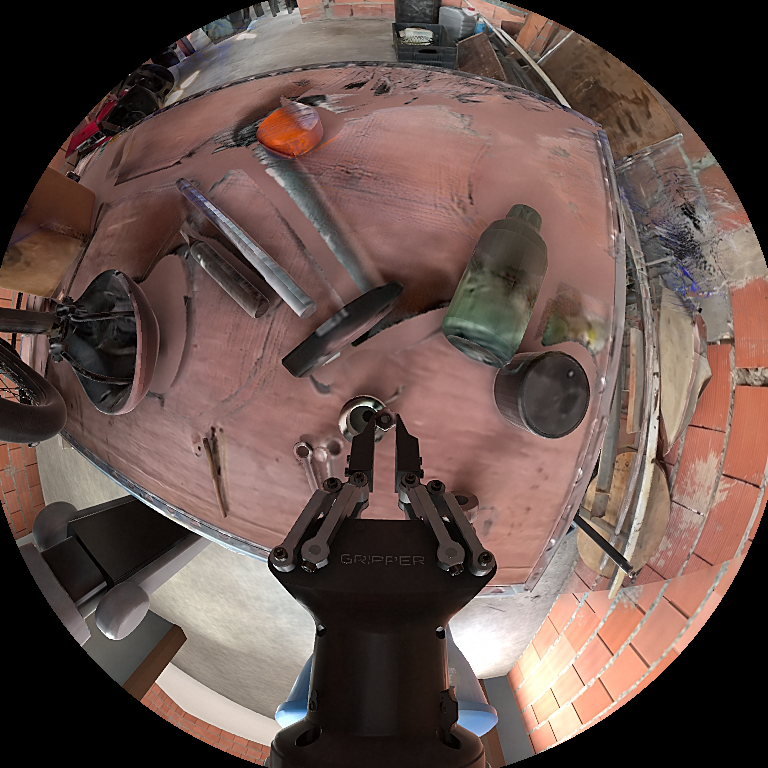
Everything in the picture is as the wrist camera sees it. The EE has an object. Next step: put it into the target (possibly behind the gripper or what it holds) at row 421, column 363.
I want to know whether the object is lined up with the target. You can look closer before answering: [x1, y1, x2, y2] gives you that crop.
[320, 360, 470, 510]
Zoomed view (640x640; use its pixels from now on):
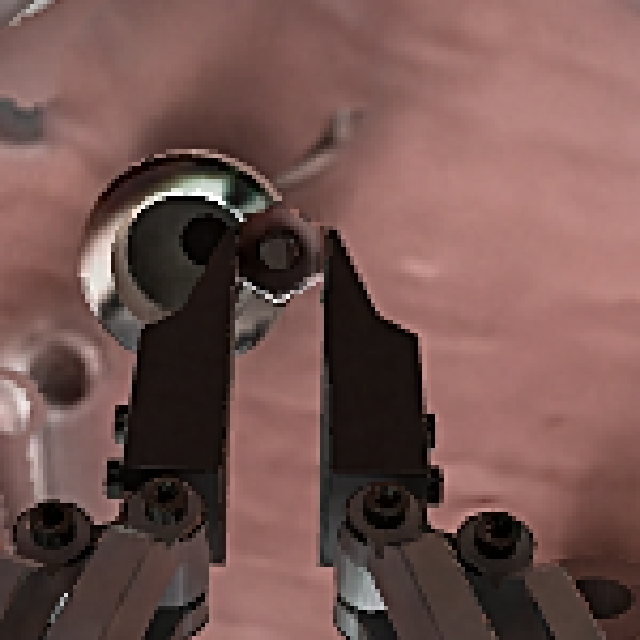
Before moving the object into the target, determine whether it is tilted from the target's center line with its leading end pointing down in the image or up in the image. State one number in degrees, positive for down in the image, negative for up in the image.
16
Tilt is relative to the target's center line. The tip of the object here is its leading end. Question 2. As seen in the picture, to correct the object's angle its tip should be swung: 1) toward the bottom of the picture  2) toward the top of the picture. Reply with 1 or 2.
2
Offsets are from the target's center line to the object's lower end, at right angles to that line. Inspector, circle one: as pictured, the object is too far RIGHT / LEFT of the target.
Right
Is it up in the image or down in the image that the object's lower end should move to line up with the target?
Down
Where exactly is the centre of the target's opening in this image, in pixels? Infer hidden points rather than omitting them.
(185, 264)
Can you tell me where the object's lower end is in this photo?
(278, 256)
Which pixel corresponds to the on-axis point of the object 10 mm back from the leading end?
(279, 249)
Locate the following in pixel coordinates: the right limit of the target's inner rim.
(259, 265)
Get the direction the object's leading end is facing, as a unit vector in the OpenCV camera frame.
[0.00, 0.24, 0.97]
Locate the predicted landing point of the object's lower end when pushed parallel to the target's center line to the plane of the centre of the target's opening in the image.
(279, 250)
